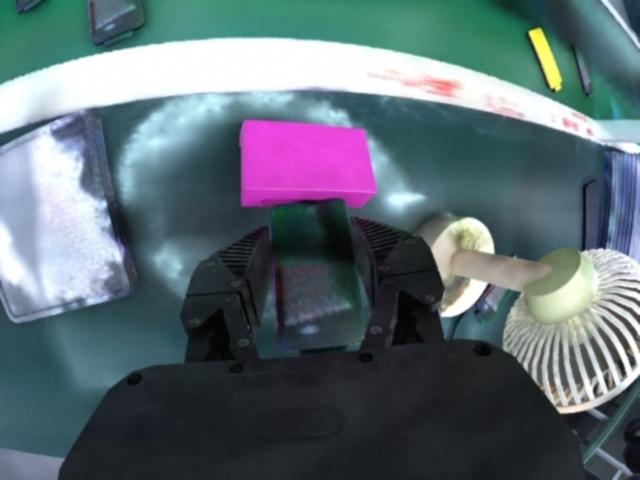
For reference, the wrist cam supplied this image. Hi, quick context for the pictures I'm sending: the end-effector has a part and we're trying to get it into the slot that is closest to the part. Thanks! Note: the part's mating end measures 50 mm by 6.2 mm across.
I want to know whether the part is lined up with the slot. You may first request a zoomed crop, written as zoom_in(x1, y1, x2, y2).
zoom_in(170, 150, 410, 390)
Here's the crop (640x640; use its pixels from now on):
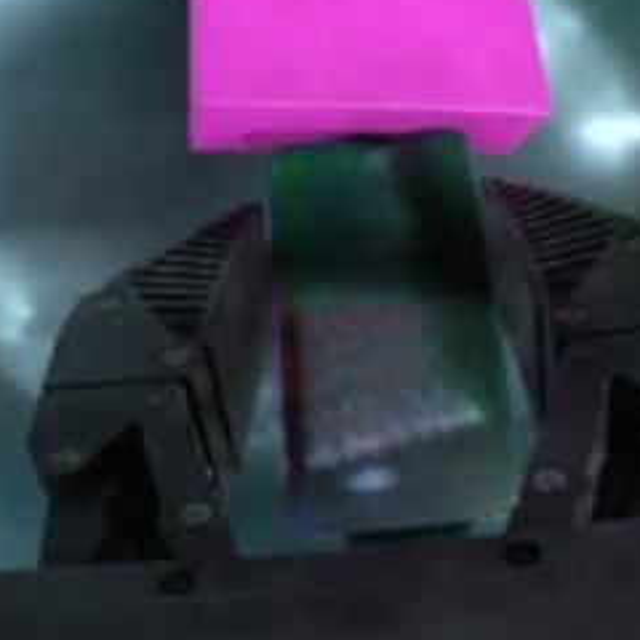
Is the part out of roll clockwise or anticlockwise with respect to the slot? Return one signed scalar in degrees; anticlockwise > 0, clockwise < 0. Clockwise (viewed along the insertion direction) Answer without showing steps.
19
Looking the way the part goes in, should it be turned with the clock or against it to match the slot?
With it
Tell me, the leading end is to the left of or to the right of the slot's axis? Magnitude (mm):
4.7 mm right
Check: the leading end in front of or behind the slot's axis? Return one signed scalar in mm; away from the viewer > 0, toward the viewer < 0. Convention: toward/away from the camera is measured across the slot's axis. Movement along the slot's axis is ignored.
2.5
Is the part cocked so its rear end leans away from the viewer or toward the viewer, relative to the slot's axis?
Toward
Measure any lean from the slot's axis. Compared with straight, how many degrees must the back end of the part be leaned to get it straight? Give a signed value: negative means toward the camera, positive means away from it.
+8°
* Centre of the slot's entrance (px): (348, 138)
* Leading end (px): (367, 142)
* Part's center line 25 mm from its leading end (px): (376, 232)
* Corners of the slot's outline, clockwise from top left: (247, 130), (449, 134), (440, 145), (243, 143)
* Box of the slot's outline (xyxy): [243, 130, 449, 145]
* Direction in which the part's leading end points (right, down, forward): [-0.10, -0.91, 0.40]
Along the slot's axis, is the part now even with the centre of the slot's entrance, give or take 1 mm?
Yes
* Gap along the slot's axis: 0.5 mm
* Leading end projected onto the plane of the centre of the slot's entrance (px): (367, 140)
